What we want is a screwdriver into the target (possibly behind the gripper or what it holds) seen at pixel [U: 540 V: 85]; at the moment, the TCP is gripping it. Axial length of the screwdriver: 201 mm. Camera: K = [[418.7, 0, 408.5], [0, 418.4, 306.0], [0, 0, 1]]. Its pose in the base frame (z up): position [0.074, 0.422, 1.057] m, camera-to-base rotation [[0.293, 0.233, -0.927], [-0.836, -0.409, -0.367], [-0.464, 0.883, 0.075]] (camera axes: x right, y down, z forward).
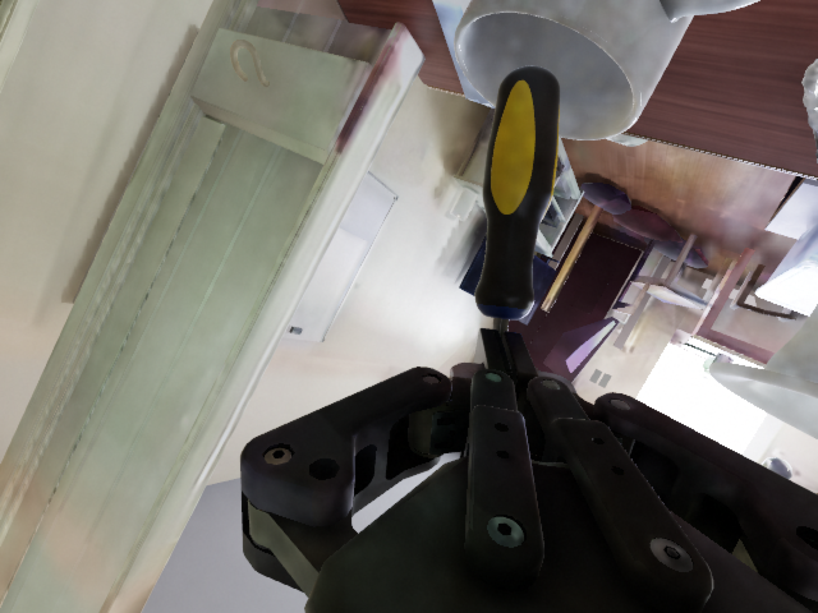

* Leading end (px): (530, 75)
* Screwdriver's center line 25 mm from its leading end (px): (523, 136)
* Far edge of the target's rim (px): (520, 120)
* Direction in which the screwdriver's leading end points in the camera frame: [0.12, -0.99, 0.02]
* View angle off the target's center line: 62.7°
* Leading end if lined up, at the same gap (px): (538, 90)
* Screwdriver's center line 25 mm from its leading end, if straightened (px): (500, 132)
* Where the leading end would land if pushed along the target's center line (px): (533, 70)

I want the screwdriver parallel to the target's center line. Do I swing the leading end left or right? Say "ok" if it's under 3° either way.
Right

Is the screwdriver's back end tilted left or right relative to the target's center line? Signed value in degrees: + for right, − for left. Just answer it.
20.7

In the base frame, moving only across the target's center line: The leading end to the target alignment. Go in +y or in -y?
-y

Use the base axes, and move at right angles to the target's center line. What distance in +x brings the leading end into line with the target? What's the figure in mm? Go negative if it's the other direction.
-4.7

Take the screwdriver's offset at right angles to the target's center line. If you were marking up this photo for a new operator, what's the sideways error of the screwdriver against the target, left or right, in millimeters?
Left, 5.5 mm

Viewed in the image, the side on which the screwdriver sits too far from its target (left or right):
Left

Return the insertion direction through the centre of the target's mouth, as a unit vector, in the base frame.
[0.00, 0.00, -1.00]

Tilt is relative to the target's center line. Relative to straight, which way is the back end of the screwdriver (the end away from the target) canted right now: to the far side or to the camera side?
Camera side

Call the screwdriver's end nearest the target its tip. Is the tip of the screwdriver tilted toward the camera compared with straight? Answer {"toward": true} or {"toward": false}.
{"toward": false}

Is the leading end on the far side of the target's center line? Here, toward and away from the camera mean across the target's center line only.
No

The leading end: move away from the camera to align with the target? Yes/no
Yes

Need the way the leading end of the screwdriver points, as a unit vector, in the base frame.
[-0.22, 0.29, -0.93]

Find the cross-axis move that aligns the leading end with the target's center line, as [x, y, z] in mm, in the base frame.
[-4.7, -7.9, 0.0]
